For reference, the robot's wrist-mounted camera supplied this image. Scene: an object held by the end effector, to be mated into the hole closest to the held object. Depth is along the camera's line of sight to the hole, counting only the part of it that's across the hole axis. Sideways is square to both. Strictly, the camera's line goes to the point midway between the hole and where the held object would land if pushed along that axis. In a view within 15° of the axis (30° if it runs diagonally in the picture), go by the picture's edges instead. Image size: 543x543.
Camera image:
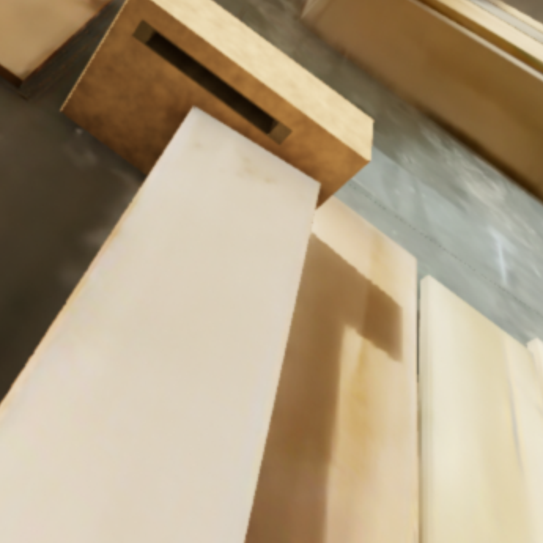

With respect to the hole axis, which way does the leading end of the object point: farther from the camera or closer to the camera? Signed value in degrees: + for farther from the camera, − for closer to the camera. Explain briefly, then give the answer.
If it were straight, the object would be seen about 33° from end-on
It's seen about 32° from end-on
Its tail end leans 33 - 32 = 1° closer to the camera, so its leading end points farther from the camera
So: 1
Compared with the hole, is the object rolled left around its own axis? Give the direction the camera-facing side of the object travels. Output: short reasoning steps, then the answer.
Across its leading end, its midline runs from [190, 110] to [317, 186]
Matched to the hole, that would run from [194, 104] to [312, 192]
So it's rolled about 7° left
So: Yes
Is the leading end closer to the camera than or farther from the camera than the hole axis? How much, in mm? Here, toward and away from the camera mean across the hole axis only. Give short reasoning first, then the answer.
Leading end at [253, 148], hole at [211, 82]
Gap along the axis ≈ 1.7 mm
Pushed straight in, it lands at [254, 145]
Its miss has a component of 37.2 px farther from the camera
Scale that way ≈ 2.41 px/mm
Offset = 37.2 / 2.41 = 15.4 mm
So: 15.4 mm farther
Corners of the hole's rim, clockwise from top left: [154, 30], [279, 122], [268, 134], [145, 43]
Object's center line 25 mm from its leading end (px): [238, 185]
